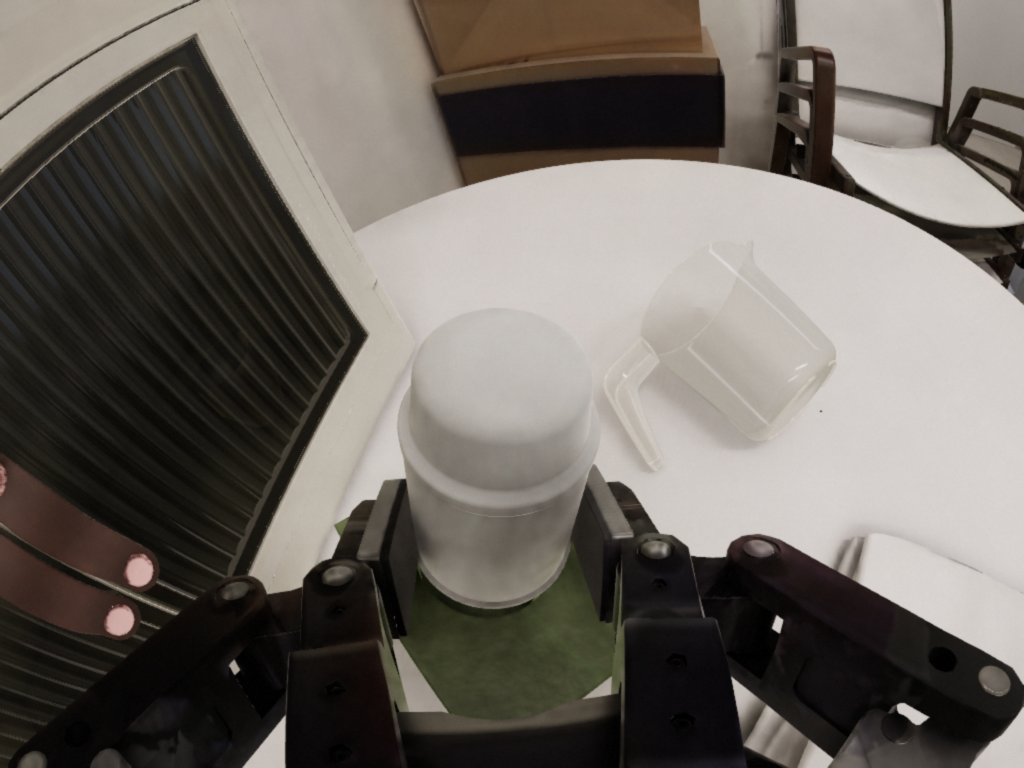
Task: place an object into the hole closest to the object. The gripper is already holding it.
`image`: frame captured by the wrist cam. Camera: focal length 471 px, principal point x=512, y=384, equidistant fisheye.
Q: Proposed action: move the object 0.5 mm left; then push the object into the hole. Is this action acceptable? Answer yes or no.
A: No. Swing the object's back end 8° down in the image, pivoting on its leading end. Then make that move, and slide it straight in.
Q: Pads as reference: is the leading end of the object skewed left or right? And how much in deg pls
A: 4° left
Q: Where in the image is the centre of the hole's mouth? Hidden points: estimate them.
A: x=486, y=547
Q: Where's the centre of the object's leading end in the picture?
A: x=491, y=534
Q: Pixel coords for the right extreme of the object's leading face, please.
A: x=568, y=535
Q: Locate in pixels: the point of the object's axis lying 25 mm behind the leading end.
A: x=495, y=492
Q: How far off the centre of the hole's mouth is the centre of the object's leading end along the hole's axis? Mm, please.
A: Unclear when looking along the axis: probably 11 to 27 mm. A side view would settle it.
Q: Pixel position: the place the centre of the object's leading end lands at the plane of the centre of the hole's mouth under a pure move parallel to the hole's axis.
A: x=487, y=548
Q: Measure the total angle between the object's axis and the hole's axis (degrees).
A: 8
